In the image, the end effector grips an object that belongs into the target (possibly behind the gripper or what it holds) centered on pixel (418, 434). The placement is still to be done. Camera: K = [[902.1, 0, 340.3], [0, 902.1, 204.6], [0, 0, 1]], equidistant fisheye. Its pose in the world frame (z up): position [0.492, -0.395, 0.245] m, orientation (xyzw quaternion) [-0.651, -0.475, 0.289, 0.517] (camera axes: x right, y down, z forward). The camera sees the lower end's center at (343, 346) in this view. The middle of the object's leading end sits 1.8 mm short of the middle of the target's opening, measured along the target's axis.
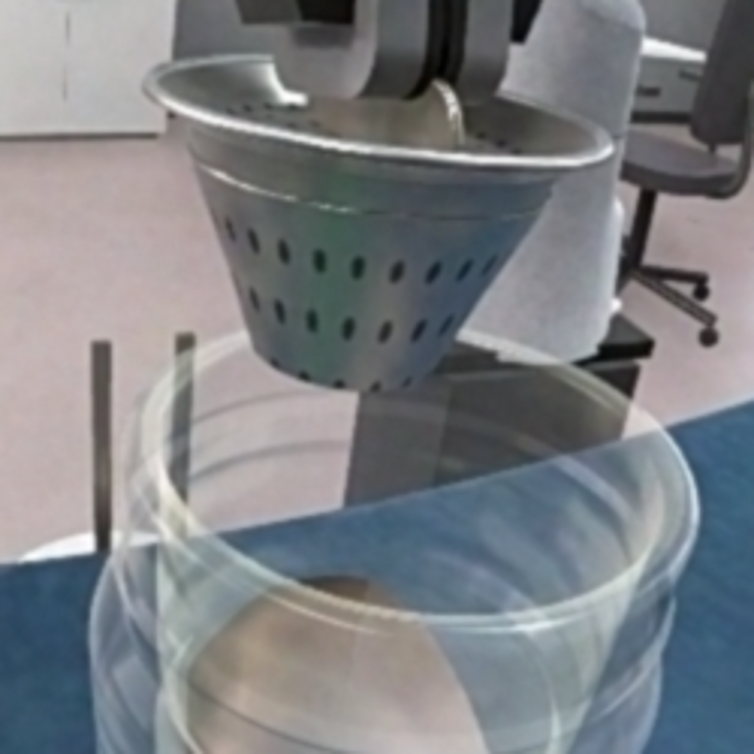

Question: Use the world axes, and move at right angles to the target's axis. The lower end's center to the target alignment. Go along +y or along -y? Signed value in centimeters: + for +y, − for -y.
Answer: +0.14

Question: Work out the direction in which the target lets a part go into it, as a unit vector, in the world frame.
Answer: [0.00, 0.00, -1.00]

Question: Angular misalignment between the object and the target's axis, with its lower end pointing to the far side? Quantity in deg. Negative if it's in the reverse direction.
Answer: -1

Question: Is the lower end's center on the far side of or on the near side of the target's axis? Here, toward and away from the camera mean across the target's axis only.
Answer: far side

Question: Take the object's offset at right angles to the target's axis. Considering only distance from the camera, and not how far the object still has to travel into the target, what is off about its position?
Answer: It is too far from the camera

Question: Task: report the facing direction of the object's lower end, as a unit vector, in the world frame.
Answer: [0.01, -0.02, -1.00]

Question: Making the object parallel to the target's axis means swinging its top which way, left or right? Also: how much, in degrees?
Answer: left, 1°

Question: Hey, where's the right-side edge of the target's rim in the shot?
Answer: (664, 464)

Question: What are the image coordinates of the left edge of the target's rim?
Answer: (167, 393)

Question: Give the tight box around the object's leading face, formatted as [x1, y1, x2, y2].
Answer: [245, 306, 440, 395]

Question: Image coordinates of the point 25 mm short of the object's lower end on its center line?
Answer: (376, 118)

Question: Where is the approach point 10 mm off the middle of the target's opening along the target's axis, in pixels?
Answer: (435, 341)

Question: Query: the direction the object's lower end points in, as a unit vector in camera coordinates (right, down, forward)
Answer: [-0.13, 0.95, 0.28]

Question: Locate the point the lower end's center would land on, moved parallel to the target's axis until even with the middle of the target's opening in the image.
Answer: (341, 361)

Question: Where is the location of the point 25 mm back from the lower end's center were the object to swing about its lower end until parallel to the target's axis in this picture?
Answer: (373, 118)
